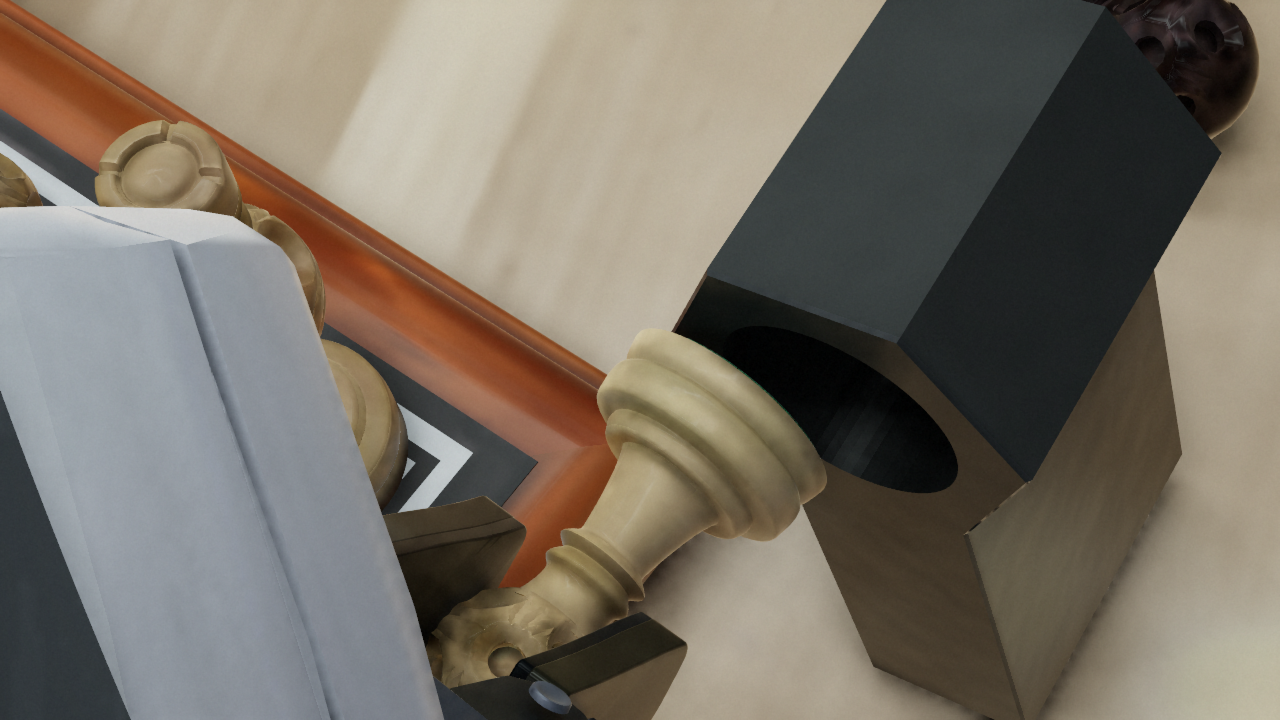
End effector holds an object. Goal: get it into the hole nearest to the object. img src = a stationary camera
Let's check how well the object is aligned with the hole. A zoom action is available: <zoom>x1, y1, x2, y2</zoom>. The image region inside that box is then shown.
<zoom>410, 90, 1040, 720</zoom>
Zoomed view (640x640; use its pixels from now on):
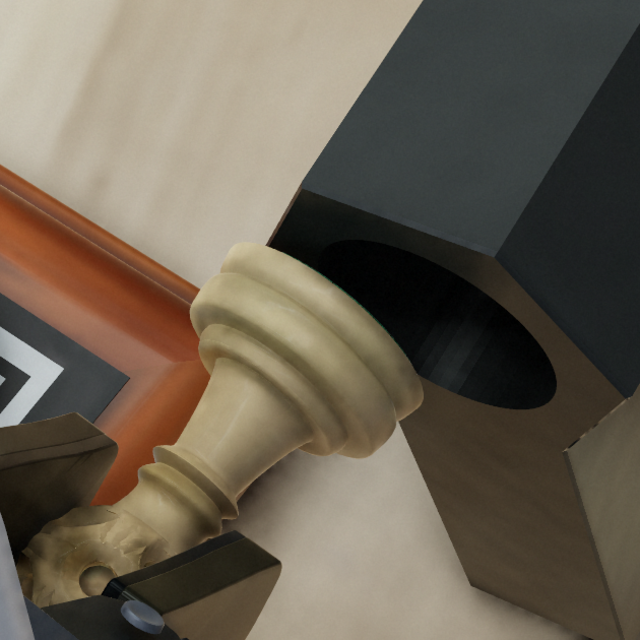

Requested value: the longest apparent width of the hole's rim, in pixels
273 px

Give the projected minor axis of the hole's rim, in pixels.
105 px

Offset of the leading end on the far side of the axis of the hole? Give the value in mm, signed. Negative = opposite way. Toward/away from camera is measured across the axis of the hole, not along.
6

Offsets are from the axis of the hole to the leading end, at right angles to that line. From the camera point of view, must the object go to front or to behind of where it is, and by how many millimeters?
To front, 6 mm

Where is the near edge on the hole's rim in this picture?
[467, 281]

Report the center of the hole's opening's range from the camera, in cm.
28.4 cm

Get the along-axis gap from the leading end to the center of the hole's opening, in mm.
5 mm

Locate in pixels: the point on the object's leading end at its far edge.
[310, 356]

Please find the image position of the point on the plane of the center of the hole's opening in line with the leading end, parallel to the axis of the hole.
[347, 292]

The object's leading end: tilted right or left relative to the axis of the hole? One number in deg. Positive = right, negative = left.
7

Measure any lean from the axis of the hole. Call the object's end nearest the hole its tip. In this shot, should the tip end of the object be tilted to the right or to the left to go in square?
It should be tilted to the left.

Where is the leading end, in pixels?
[327, 324]

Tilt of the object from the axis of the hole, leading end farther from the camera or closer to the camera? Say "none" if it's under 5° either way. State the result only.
none

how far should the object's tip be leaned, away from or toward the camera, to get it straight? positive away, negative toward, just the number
+4°

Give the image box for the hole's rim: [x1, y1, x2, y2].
[317, 239, 555, 409]

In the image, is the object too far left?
Yes

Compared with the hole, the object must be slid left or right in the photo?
Right

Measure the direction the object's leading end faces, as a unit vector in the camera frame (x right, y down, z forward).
[0.62, -0.73, 0.29]

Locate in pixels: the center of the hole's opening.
[435, 326]

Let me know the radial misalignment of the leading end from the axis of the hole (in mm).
12 mm
